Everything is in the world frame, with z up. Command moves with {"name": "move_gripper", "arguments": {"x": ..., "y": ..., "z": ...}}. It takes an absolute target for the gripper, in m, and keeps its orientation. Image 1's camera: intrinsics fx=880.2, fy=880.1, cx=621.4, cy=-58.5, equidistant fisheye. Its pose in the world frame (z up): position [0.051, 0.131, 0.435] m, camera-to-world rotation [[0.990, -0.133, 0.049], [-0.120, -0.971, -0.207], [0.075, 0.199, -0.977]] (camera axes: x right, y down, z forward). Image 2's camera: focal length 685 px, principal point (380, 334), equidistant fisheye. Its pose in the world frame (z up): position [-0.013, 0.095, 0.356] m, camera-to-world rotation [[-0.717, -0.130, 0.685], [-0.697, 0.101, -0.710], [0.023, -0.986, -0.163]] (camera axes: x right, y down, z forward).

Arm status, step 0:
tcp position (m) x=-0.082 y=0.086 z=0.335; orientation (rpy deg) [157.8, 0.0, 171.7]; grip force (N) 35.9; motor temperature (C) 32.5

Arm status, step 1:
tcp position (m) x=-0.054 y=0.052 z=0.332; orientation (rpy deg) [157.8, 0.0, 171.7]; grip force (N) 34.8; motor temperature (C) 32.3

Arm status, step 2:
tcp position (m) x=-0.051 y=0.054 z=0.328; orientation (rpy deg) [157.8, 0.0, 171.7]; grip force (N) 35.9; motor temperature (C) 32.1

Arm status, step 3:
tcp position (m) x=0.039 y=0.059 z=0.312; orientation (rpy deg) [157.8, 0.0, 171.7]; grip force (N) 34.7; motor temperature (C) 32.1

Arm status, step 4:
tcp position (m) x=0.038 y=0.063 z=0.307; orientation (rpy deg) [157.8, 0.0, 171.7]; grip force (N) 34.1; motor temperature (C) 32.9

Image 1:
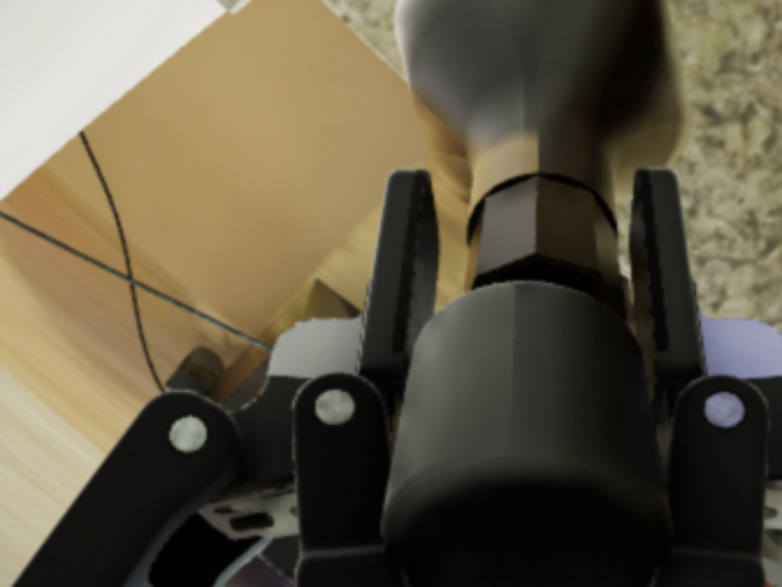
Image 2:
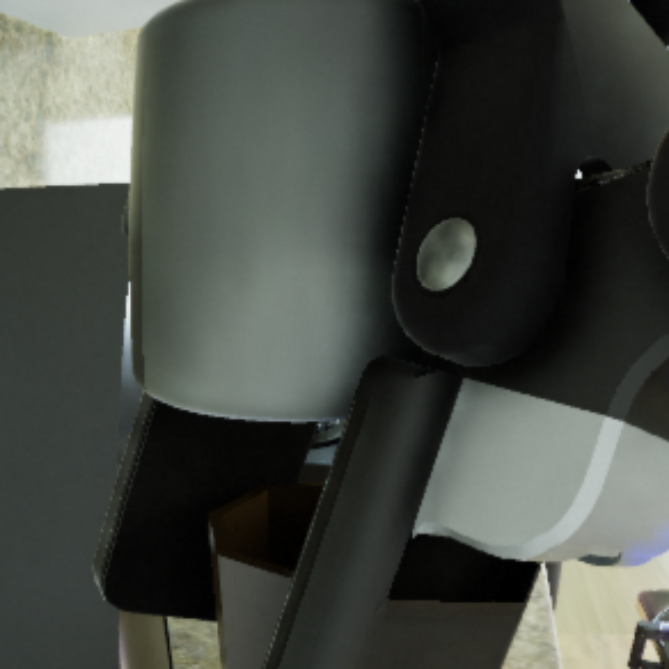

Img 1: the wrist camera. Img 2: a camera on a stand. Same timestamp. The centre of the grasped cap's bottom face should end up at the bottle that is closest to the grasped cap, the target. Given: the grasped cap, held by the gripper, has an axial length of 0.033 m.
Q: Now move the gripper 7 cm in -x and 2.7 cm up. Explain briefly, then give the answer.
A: Now at x=0.038 y=0.063 z=0.307
Move by x=-0.070 y=0.000 z=0.027
x: 0.038 - 0.070 = -0.032
y: 0.063 + 0.000 = 0.063
z: 0.307 + 0.027 = 0.334
Final answer: {"name": "move_gripper", "arguments": {"x": -0.032, "y": 0.063, "z": 0.334}}

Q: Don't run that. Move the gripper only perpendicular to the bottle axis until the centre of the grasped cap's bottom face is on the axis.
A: {"name": "move_gripper", "arguments": {"x": 0.039, "y": 0.059, "z": 0.307}}

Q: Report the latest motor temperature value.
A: 32.9 C

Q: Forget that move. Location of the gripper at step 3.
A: x=0.039 y=0.059 z=0.312
